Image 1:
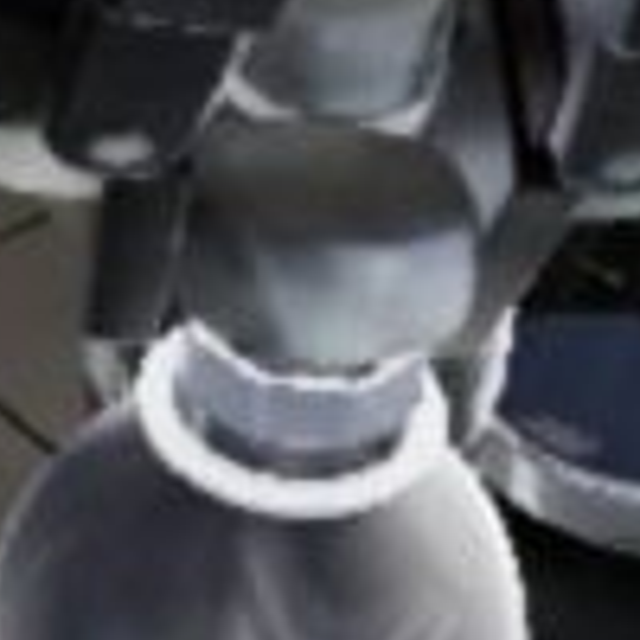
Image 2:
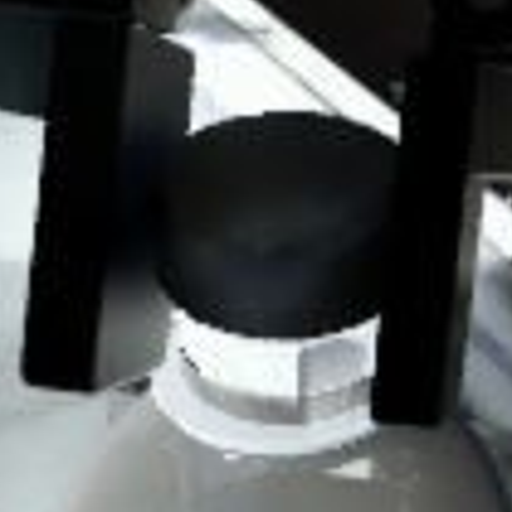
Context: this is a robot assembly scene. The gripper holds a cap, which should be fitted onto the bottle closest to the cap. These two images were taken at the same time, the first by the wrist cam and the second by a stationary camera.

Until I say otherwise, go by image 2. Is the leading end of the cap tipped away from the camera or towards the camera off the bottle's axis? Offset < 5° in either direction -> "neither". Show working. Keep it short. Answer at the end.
If it were straight, the cap would be seen about 58° from end-on
It's seen about 51° from end-on
Its tail end leans 58 - 51 = 7° towards the camera, so its leading end points away from the camera
Answer: Away
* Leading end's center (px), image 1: (312,282)
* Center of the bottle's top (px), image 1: (307,312)
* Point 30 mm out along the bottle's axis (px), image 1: (346,35)
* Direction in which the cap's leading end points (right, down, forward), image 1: [-0.04, 0.88, 0.46]
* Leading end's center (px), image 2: (292,255)
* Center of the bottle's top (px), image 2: (291,287)
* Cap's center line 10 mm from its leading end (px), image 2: (287,185)
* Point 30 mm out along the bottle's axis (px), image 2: (289,47)
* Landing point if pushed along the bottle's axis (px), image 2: (292,284)
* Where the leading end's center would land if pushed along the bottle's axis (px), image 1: (307,316)
